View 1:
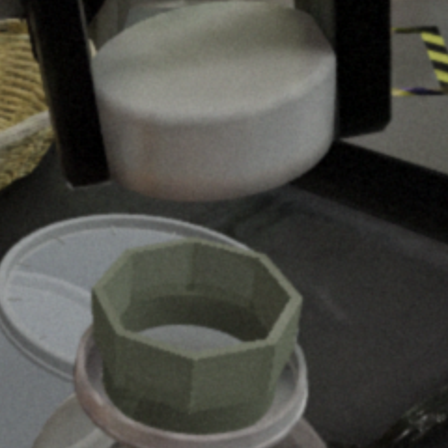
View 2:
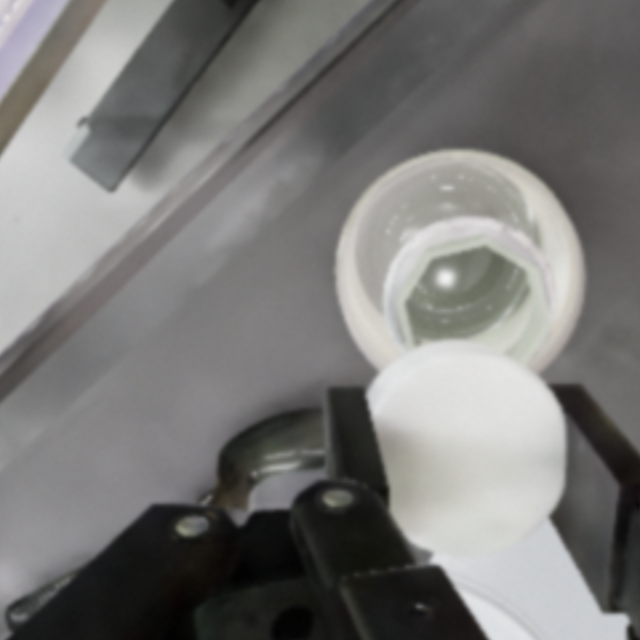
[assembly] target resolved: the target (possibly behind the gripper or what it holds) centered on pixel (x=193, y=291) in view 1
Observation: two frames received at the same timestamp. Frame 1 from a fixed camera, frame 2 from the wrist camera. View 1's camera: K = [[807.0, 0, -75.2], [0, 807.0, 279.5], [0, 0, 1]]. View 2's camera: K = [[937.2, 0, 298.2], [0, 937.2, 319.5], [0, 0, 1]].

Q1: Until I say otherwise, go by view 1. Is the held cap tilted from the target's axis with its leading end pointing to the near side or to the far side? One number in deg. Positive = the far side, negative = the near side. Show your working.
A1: Leading end at [209, 134]
10 mm back along its center line: [206, 76]
If it were straight, that would be at [214, 73]
The difference has a component of 2.9 px to the near side
At about 2.83 px/mm, that's 2.9 / 2.83 = 1.0 mm
Its tail end leans asin(1.0 / 10) = 6° that way, so its leading end points to the far side
Answer: 6
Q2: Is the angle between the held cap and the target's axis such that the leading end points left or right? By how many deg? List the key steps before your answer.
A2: Leading end at [209, 134]
10 mm back along its center line: [206, 76]
If it were straight, that would be at [214, 73]
The difference has a component of 7.3 px left
At about 7.25 px/mm, that's 7.3 / 7.25 = 1.0 mm
Its tail end leans asin(1.0 / 10) = 6° that way, so its leading end points right
Answer: right, 6 degrees
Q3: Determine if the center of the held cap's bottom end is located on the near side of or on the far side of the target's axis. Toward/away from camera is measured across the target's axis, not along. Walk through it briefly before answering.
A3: Leading end at [209, 134], target at [193, 291]
Gap along the axis ≈ 15.2 mm
Pushed straight on, it lands at [202, 218]
Its miss has a component of 73.4 px to the far side
Scale that way ≈ 3.71 px/mm
Offset = 73.4 / 3.71 = 19.8 mm
Answer: far side
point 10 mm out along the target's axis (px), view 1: [197, 235]
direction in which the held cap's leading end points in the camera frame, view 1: [0.26, 0.73, 0.63]
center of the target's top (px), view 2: [473, 314]
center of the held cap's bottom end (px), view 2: [452, 437]
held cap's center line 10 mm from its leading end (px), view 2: [463, 449]
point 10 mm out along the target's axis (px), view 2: [477, 323]
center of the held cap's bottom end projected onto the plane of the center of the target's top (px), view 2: [448, 414]
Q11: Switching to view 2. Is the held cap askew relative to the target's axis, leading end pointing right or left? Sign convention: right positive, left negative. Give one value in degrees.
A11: -7
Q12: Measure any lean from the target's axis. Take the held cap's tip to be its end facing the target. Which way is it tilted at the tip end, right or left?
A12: left
